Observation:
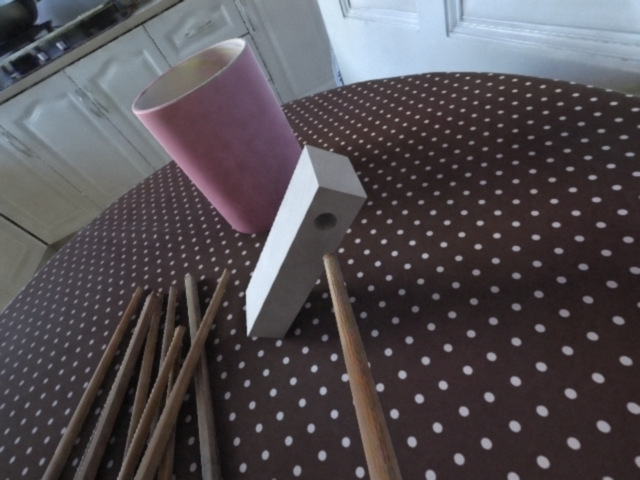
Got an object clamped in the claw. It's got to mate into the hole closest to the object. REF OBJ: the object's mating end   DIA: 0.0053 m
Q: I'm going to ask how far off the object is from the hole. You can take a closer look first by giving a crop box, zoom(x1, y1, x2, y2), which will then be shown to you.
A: zoom(220, 190, 370, 340)
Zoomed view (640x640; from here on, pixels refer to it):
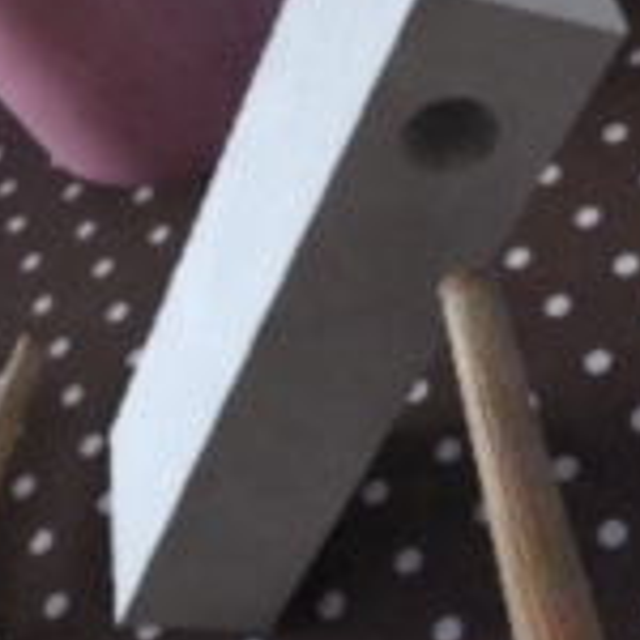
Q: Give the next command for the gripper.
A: Move the object 2.1 mm to the right and 1.7 mm nearer to the camera. Then push it straight in.
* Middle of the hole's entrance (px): (449, 136)
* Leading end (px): (467, 282)
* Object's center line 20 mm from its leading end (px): (517, 476)
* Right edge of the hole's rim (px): (498, 122)
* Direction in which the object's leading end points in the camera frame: [-0.17, -0.69, 0.71]
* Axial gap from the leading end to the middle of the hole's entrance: 16.3 mm
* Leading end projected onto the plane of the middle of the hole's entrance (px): (431, 156)
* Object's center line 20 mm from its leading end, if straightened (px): (523, 475)
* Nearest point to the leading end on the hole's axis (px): (488, 262)
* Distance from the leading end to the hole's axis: 2.7 mm
